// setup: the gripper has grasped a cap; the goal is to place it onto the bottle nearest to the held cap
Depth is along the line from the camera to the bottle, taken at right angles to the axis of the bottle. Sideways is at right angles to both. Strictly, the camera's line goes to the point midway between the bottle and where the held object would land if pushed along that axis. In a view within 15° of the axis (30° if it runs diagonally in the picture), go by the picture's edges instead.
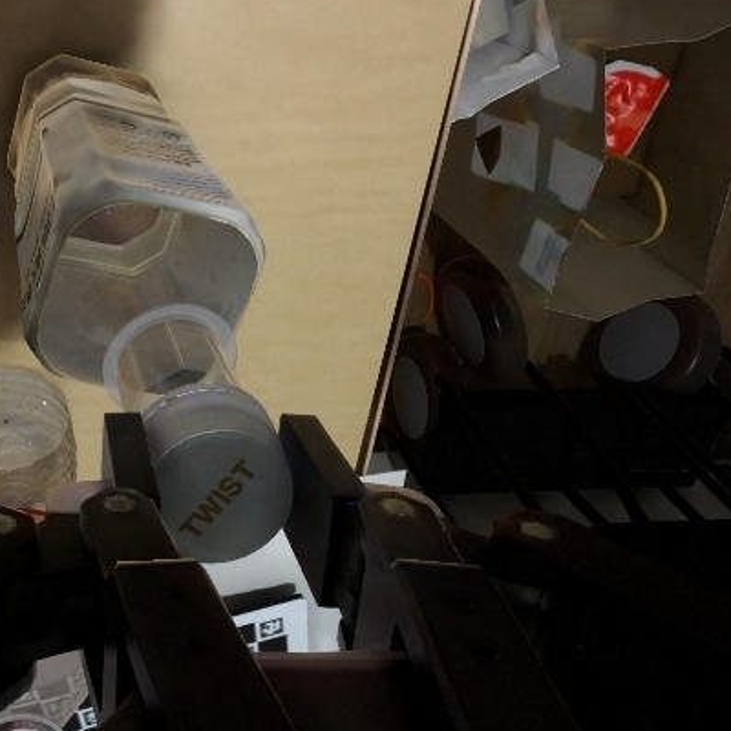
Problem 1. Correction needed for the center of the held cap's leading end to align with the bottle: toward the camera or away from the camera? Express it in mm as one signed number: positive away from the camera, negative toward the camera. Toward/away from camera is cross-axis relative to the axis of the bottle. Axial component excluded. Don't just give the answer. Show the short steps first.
Leading end at (200, 449), bottle at (188, 413)
Gap along the axis ≈ 5.9 mm
Pushed straight on, it lands at (194, 432)
Its miss has a component of 20.5 px away from the camera
Scale that way ≈ 3.6 px/mm
Offset = 20.5 / 3.6 = 5.7 mm
So: -5.7
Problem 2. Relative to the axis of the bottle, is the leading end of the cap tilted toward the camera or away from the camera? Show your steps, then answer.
Leading end at (200, 449)
20 mm back along its center line: (217, 495)
If it were straight, that would be at (224, 512)
The difference has a component of 16.6 px toward the camera
At about 3.81 px/mm, that's 16.6 / 3.81 = 4.4 mm
Its tail end leans asin(4.4 / 20) = 13° that way, so its leading end points away from the camera
So: Away
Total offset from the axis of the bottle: 5.7 mm
